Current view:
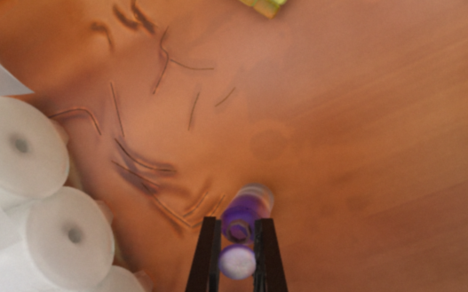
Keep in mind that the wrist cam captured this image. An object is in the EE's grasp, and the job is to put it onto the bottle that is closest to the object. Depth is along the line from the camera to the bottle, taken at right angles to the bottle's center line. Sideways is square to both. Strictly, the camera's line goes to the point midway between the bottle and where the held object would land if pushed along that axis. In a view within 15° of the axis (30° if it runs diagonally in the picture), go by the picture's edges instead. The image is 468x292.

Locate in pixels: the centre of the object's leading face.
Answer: x=237, y=257
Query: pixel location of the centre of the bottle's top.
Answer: x=237, y=233
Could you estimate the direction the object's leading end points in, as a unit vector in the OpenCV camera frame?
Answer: [-0.02, -0.25, 0.97]
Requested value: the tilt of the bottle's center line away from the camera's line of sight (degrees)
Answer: 30°
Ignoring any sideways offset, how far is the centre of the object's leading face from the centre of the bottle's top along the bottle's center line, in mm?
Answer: 18.6 mm
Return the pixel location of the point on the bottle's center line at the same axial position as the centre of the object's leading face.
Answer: x=229, y=251
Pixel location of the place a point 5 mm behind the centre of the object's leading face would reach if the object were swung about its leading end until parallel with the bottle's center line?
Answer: x=235, y=263
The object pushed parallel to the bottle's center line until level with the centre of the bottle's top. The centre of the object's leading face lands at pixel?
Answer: x=245, y=239
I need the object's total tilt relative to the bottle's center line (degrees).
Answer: 12°
